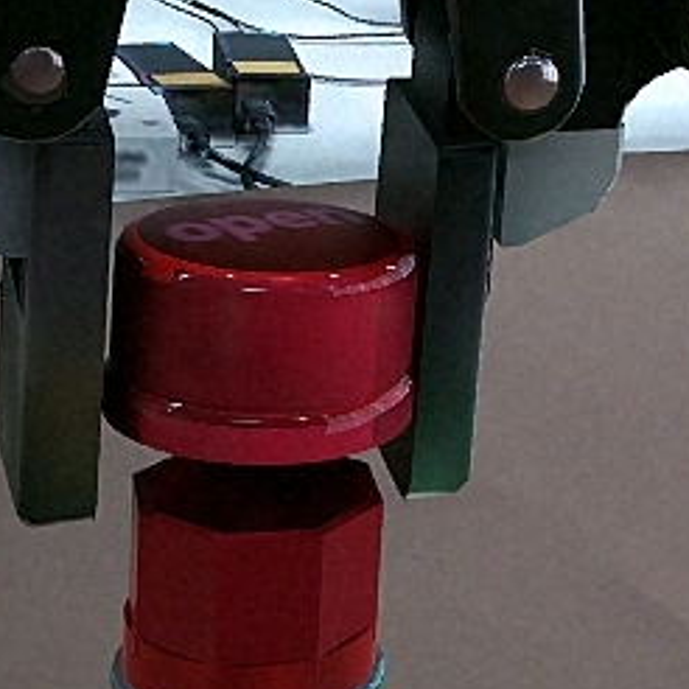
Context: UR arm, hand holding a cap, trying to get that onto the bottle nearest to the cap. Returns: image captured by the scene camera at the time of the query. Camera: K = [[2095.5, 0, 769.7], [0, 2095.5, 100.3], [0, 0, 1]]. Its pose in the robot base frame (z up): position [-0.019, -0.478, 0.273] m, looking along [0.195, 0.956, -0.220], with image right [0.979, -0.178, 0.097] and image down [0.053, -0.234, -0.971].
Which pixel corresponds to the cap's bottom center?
(259, 405)

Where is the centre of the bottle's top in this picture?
(257, 487)

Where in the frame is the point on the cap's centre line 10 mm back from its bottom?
(265, 306)

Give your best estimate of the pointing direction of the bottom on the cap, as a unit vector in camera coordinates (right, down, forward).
[-0.11, 0.97, 0.21]

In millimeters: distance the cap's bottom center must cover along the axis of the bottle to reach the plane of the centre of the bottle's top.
7 mm

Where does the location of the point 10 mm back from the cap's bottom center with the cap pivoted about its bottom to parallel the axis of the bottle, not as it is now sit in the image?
(263, 306)

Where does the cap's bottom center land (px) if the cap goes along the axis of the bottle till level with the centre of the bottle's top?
(256, 473)

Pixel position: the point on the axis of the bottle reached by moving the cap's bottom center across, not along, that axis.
(260, 418)

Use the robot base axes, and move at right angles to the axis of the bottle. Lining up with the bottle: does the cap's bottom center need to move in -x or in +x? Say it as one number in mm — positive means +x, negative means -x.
0

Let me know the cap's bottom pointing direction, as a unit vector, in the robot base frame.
[-0.02, -0.01, -1.00]

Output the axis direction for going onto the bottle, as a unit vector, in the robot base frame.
[0.00, 0.00, -1.00]

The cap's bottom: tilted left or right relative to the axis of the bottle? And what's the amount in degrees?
1 degree left

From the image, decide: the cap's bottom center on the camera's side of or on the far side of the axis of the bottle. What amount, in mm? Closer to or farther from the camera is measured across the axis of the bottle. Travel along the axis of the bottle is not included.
3 mm to the far side

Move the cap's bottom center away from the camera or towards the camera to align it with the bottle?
towards
